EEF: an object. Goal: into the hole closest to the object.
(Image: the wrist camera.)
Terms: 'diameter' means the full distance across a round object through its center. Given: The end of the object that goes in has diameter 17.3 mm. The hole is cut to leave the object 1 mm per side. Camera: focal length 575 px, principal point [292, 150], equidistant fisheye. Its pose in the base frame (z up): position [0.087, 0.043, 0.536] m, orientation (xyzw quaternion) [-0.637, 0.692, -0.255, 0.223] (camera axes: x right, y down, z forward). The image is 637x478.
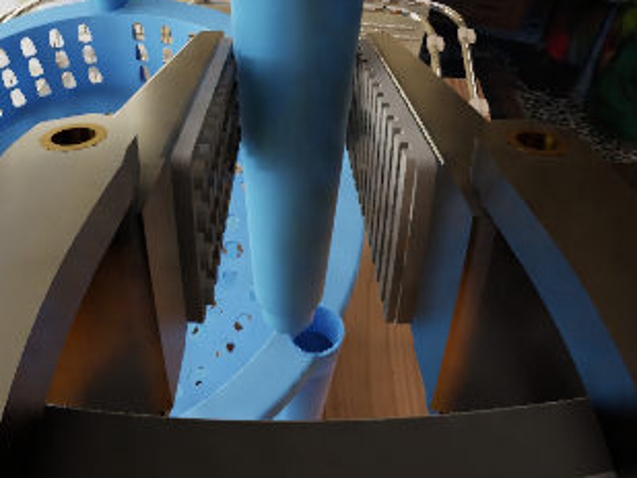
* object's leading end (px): [288, 311]
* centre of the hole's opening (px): [314, 329]
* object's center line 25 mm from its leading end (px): [289, 278]
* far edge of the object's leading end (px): [290, 288]
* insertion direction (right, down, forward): [-0.02, 0.64, 0.77]
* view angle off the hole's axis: 21.9°
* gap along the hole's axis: 29 mm
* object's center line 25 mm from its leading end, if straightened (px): [289, 278]
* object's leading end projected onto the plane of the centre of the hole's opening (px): [287, 341]
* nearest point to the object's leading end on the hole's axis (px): [319, 297]
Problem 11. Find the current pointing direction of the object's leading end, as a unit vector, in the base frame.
[0.00, 0.00, -1.00]
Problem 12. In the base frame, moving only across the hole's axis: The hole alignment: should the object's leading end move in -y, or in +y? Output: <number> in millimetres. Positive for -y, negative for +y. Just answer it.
11
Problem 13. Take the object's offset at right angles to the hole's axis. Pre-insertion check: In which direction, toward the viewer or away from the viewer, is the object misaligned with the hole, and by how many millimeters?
Toward the viewer, 6 mm
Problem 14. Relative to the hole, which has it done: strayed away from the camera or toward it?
toward
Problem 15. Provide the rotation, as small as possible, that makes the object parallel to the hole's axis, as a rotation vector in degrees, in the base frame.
[0, 0, 0]
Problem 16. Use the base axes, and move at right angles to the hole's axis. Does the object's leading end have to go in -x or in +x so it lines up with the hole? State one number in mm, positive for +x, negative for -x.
4
